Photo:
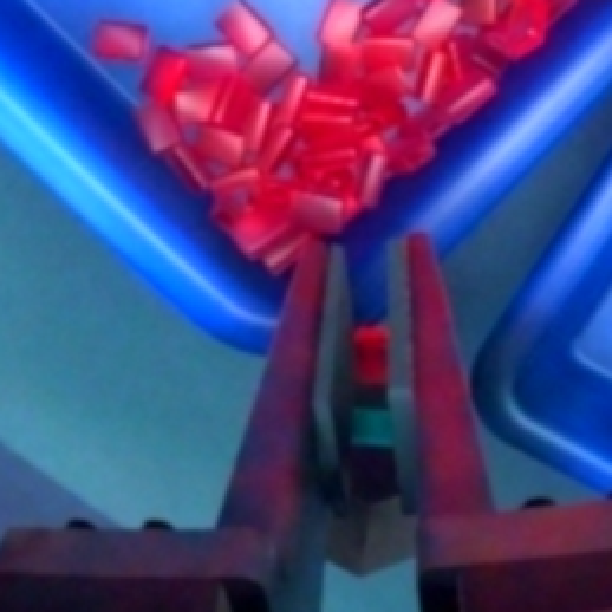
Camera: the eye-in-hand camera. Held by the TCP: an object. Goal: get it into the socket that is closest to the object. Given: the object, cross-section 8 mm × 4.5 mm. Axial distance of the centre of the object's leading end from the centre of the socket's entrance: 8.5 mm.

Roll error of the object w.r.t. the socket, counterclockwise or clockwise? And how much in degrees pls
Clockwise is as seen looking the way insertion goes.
3° counterclockwise

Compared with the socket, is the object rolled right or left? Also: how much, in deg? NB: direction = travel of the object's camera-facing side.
3° right

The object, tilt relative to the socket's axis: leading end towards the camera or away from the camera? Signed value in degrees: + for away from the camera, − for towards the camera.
+16

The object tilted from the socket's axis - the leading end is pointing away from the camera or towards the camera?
Away

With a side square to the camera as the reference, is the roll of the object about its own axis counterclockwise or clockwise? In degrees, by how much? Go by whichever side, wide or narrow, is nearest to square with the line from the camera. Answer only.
9° counterclockwise

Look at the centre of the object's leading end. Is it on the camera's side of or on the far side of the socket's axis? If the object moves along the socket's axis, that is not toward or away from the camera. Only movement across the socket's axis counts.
Far side

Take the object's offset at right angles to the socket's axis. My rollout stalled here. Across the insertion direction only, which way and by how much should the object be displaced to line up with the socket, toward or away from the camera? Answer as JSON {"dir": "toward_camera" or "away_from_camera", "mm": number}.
{"dir": "toward_camera", "mm": 5}

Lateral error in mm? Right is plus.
-1 mm

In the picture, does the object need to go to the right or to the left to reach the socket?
It needs to go to the right.

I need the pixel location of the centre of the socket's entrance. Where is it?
[371, 427]

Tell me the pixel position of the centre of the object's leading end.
[373, 373]

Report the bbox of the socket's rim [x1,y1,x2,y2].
[337, 409, 405, 445]

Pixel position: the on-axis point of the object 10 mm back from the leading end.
[378, 340]

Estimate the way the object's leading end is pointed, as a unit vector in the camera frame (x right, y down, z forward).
[-0.10, 0.71, 0.70]

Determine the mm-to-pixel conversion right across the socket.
5.5

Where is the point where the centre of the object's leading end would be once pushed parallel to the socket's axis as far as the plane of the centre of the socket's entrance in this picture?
[368, 408]

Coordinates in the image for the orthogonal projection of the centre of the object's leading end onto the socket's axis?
[376, 392]
